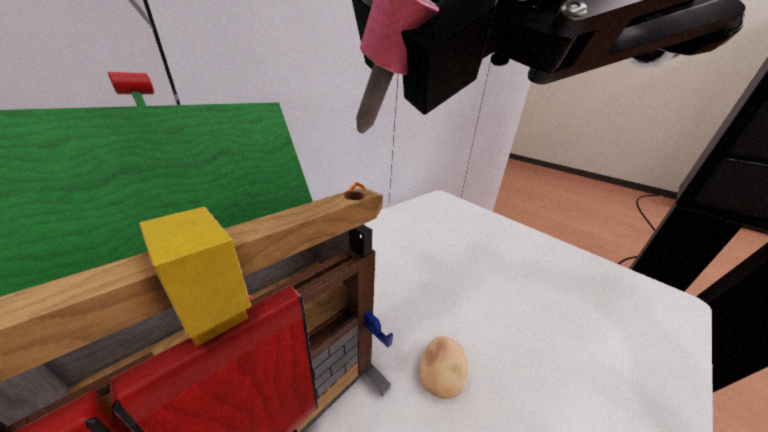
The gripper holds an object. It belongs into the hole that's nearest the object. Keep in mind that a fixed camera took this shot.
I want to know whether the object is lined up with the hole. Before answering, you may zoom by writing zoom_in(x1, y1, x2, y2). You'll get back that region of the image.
zoom_in(270, 20, 520, 270)
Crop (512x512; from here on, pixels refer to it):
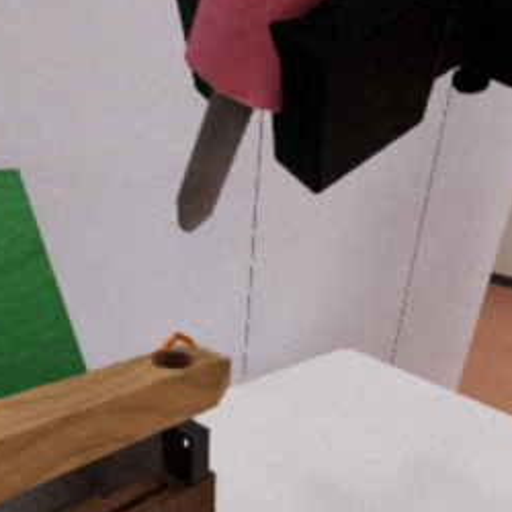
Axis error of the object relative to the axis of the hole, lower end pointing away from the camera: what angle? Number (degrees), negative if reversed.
19
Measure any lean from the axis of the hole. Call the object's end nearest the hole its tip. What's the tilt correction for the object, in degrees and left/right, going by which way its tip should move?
18° right
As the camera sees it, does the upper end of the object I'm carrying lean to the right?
Yes
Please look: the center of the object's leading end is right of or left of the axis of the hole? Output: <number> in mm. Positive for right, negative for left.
2.0
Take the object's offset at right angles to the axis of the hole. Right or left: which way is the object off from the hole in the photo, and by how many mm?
Right, 2.0 mm
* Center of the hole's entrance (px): (172, 360)
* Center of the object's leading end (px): (185, 229)
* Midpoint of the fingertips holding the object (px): (235, 86)
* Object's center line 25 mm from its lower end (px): (261, 24)
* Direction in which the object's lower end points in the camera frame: [-0.38, 0.63, 0.68]
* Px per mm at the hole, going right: 6.4
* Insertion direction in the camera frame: [-0.05, 0.87, 0.49]
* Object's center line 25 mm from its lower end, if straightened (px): (186, 2)
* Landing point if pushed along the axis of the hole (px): (185, 360)
